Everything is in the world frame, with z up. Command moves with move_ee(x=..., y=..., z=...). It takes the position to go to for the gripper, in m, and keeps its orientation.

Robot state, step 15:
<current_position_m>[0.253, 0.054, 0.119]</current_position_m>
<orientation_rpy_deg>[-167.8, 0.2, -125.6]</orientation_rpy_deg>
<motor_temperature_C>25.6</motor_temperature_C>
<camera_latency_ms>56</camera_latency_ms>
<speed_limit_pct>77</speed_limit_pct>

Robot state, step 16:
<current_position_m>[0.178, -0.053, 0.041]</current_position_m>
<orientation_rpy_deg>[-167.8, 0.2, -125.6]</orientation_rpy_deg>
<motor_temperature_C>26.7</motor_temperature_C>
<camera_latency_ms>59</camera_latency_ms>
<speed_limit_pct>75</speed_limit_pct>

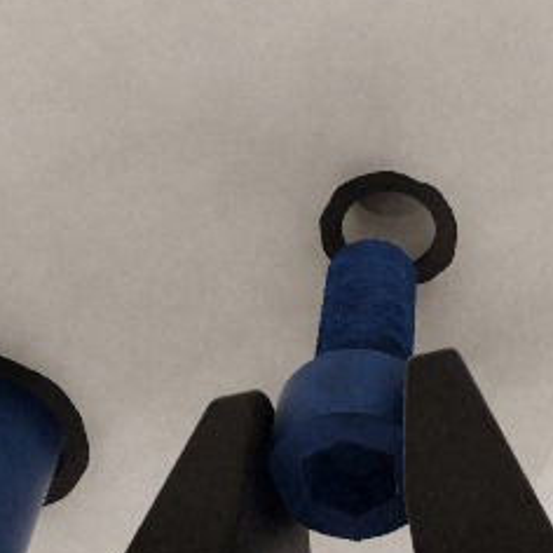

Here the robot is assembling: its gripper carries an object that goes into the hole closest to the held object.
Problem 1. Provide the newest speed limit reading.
75%

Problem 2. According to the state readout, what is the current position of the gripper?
[0.178, -0.053, 0.041]

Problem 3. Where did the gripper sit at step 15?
[0.253, 0.054, 0.119]

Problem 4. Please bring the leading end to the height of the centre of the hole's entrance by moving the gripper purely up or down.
move_ee(x=0.178, y=-0.053, z=0.036)

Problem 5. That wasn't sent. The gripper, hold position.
move_ee(x=0.178, y=-0.053, z=0.041)
